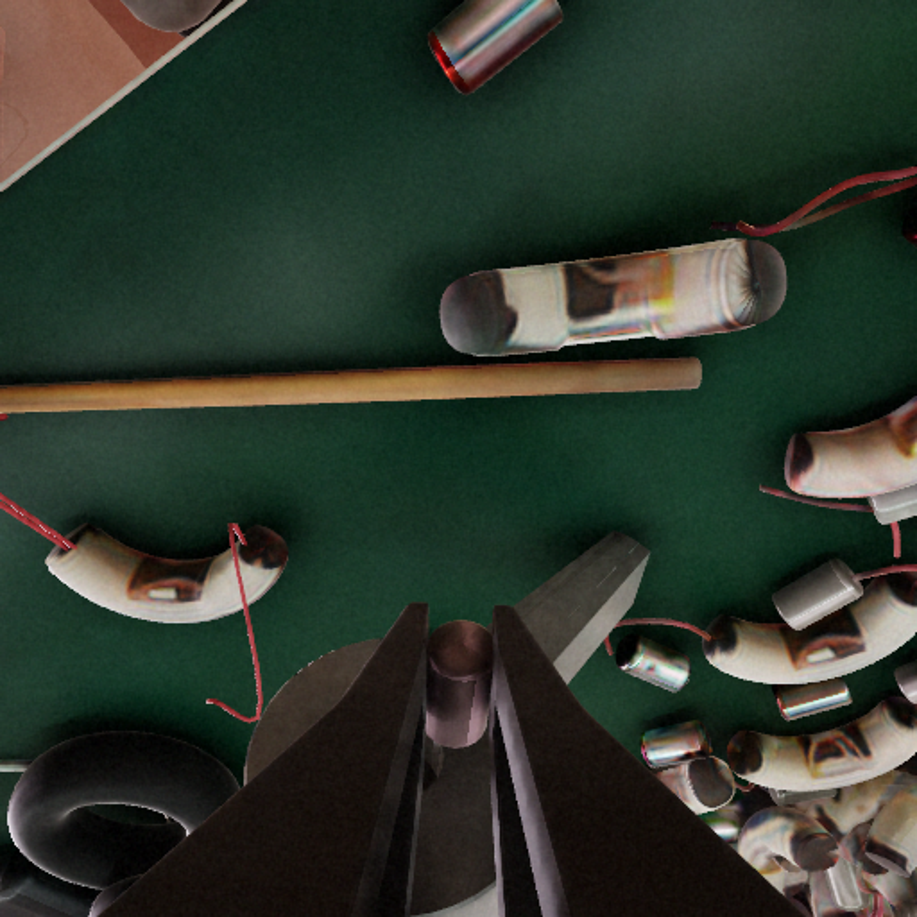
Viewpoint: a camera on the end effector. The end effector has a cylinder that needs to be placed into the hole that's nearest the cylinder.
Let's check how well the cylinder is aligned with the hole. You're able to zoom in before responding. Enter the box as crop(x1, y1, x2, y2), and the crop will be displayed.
crop(280, 587, 610, 917)
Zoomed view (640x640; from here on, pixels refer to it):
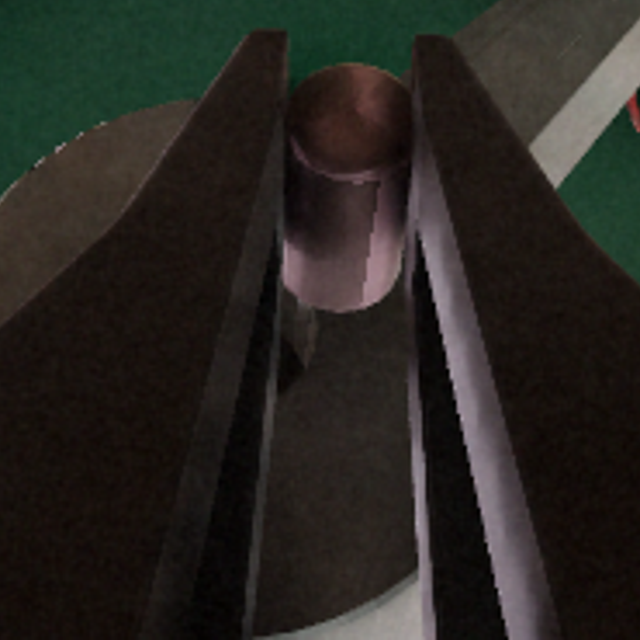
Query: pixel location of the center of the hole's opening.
[231, 325]
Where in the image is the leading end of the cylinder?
[336, 257]
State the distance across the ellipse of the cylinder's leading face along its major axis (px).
128 px
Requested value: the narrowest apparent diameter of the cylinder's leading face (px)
110 px
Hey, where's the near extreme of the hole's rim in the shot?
[220, 409]
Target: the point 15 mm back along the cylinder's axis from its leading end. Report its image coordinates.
[351, 142]
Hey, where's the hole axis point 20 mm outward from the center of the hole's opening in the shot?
[240, 191]
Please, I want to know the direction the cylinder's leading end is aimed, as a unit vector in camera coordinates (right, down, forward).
[-0.08, 0.81, 0.58]
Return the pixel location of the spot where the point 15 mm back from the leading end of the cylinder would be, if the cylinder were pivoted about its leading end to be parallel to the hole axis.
[352, 147]
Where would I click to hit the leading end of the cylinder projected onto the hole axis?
[237, 243]
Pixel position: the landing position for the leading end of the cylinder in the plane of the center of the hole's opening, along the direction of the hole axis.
[325, 339]
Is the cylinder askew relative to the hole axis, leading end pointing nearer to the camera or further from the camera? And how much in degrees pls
nearer, 2°
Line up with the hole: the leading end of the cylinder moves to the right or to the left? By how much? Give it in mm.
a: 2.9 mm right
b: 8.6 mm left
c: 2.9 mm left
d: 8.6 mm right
b
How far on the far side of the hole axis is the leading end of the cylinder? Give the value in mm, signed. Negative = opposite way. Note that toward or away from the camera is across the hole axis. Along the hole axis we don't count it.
-0.4
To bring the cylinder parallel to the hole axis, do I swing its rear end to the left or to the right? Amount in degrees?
0°
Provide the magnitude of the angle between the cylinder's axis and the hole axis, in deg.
2°
